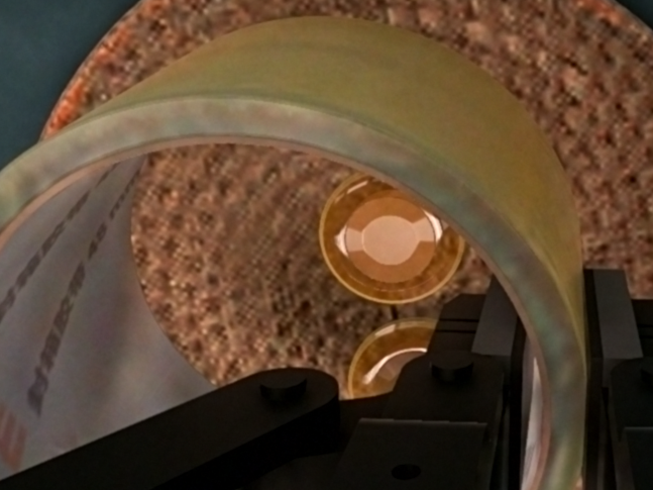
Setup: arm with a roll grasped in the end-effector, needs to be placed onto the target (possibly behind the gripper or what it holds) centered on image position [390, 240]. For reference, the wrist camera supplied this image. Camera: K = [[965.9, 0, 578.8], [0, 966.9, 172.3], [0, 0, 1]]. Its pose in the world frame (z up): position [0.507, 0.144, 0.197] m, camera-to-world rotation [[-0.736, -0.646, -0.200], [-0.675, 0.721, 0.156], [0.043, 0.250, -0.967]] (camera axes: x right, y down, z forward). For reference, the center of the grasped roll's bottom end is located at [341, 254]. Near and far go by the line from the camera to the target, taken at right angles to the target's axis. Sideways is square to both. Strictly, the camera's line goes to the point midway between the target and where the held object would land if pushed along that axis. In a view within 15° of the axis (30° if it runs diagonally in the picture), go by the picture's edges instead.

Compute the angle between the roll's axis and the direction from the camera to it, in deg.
27.3

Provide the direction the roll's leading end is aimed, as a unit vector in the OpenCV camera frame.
[-0.02, -0.33, 0.94]

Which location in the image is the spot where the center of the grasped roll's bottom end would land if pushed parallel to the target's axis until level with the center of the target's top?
[359, 224]

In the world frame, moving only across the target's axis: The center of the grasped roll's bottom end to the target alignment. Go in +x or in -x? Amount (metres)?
0.0069 m -x

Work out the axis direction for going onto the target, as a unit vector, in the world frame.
[0.00, 0.00, -1.00]

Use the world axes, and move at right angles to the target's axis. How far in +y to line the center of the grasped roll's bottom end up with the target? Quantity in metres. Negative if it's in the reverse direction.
-0.0013

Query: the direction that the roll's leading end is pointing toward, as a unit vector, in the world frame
[0.04, -0.08, -1.00]

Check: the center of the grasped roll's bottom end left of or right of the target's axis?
left

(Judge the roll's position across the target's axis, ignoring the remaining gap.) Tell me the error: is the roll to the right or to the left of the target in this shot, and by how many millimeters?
To the left, 7.0 millimeters

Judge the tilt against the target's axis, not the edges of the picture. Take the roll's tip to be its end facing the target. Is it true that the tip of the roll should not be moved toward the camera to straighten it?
Yes

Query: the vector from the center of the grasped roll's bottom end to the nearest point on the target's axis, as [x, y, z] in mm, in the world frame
[-6.9, -1.3, 0.0]

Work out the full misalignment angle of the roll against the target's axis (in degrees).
5.2
